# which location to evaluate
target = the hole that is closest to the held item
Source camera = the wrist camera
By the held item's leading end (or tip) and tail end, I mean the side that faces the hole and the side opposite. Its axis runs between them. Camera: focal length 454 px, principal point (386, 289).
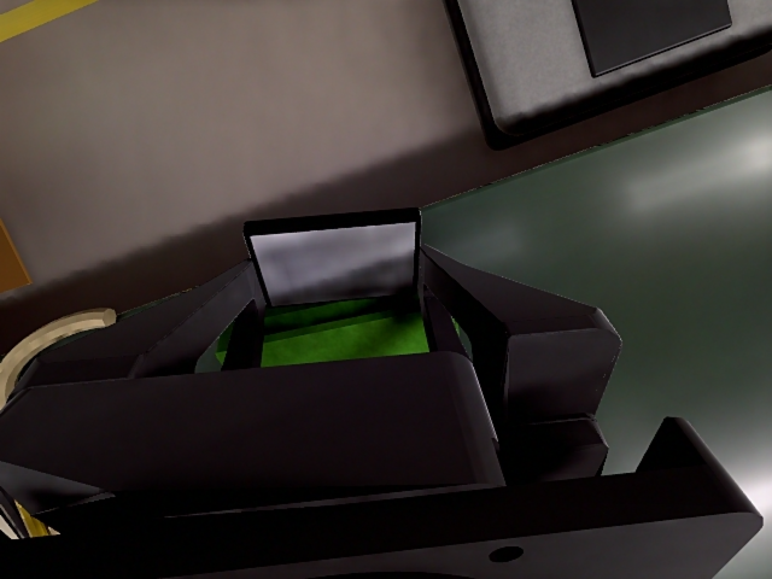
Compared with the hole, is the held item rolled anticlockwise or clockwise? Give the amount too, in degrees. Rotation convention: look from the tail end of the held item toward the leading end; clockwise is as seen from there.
0°
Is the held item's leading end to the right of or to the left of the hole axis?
Right
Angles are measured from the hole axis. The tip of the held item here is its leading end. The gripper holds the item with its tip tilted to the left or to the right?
The tip is tilted to the left.
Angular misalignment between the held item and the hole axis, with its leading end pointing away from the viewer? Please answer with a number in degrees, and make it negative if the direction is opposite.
8
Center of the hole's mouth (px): (320, 314)
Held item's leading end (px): (342, 296)
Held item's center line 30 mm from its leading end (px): (333, 228)
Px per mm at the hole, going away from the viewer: 2.0
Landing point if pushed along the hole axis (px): (346, 306)
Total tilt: 11°
